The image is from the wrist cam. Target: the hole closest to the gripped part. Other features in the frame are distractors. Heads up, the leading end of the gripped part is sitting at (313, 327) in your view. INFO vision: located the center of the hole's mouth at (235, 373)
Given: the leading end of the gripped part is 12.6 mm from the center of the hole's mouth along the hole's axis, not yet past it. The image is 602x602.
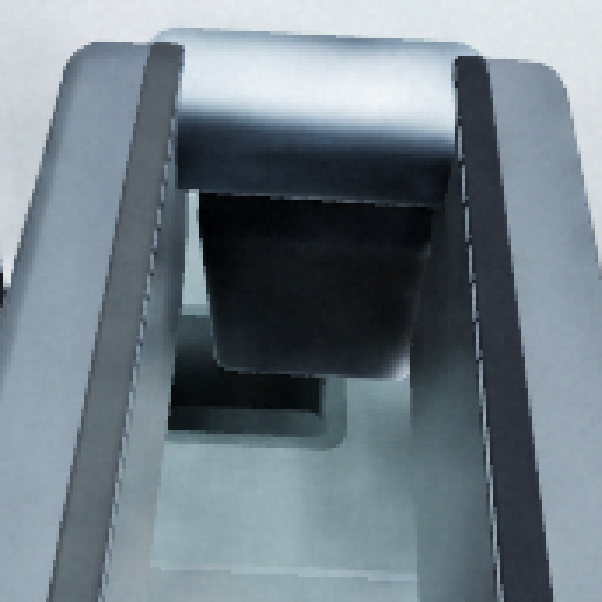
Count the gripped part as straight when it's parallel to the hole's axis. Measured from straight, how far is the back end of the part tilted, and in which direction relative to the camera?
2°, toward the camera
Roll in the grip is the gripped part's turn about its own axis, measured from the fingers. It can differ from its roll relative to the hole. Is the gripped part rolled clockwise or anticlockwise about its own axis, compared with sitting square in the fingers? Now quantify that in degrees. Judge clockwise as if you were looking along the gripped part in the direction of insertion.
clockwise, 1°
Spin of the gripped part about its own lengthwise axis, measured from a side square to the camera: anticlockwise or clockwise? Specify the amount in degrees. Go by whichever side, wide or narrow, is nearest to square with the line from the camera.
clockwise, 1°
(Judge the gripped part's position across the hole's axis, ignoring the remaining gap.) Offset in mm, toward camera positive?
4 mm
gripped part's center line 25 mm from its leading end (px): (321, 76)
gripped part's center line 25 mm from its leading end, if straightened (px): (320, 65)
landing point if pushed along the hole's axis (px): (310, 419)
